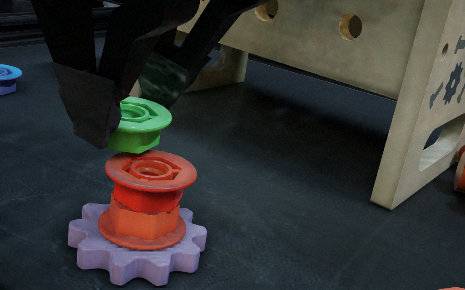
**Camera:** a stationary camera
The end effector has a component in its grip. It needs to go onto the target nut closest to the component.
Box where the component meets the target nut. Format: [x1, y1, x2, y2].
[40, 10, 250, 220]
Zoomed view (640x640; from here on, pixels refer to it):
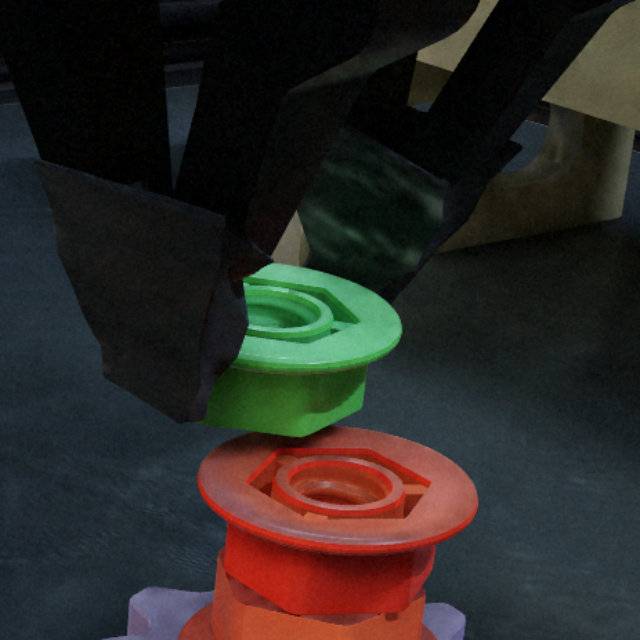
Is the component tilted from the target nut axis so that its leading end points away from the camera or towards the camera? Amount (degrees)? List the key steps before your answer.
If it were straight, the component would be seen about 68° from end-on
It's seen about 65° from end-on
Its top leans 68 - 65 = 3° towards the camera, so its leading end points away from the camera
Answer: 3 degrees away
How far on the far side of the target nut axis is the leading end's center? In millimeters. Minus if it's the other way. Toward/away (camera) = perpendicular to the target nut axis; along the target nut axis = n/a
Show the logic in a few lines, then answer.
Leading end at (261, 394), target nut at (340, 477)
Gap along the axis ≈ 2.5 mm
Pushed straight on, it lands at (260, 411)
Its miss has a component of 57.9 px away from the camera
Scale that way ≈ 3.09 px/mm
Offset = 57.9 / 3.09 = 18.7 mm
Answer: +18.7
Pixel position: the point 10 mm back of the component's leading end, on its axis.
(268, 325)
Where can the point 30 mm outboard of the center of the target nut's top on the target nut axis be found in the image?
(366, 249)
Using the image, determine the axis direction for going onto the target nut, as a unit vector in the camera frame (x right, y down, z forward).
[-0.16, 0.92, 0.36]
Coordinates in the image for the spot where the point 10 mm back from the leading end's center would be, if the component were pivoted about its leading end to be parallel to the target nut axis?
(268, 324)
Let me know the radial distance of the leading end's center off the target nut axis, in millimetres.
21.8
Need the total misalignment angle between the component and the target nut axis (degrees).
2
